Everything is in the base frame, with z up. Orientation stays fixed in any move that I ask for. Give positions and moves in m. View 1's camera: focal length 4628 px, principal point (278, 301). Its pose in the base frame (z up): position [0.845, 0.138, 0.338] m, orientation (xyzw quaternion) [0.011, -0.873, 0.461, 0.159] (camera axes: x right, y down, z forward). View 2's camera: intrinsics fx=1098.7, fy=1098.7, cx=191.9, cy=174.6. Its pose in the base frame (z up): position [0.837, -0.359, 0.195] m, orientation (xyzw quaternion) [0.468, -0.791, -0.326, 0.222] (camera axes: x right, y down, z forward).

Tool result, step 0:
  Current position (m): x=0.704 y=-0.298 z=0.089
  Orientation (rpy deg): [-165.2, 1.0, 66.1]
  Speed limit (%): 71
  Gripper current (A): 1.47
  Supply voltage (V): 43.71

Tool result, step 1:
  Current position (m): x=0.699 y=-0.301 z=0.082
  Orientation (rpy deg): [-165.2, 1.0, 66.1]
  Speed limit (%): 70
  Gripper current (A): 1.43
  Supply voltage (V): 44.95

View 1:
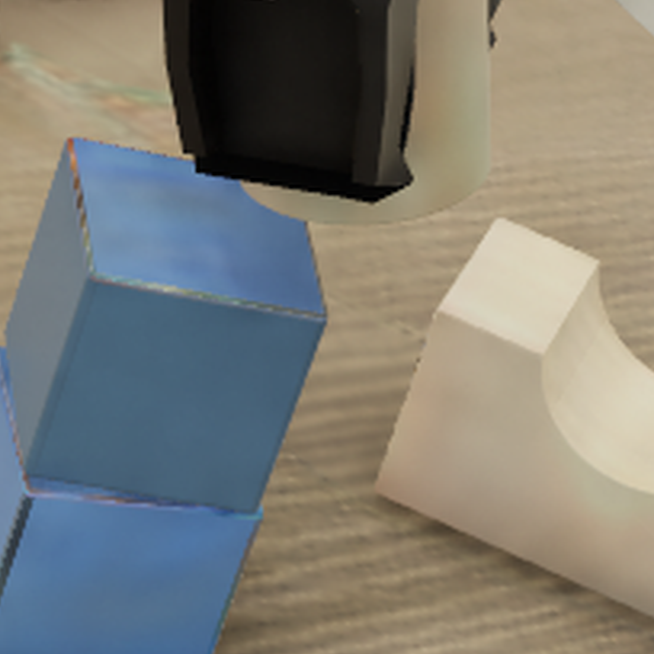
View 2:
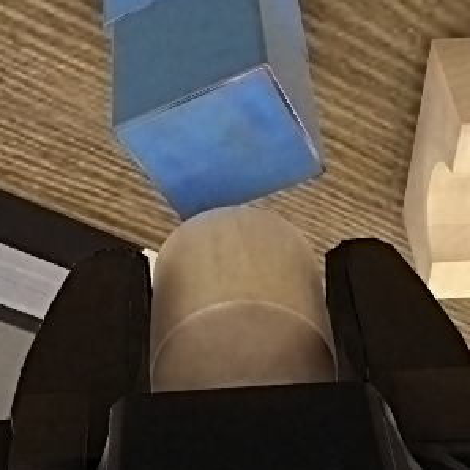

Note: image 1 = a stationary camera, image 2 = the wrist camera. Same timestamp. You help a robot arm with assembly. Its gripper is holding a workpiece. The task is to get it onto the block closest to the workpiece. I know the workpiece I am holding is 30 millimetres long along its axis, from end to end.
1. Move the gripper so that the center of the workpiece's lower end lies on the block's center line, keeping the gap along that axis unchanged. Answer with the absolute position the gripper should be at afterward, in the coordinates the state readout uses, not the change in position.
x=0.714 y=-0.307 z=0.082
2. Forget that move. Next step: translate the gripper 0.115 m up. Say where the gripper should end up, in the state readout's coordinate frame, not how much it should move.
x=0.699 y=-0.301 z=0.197
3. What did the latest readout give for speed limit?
70%
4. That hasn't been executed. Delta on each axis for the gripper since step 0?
x=-0.005 y=-0.003 z=-0.007
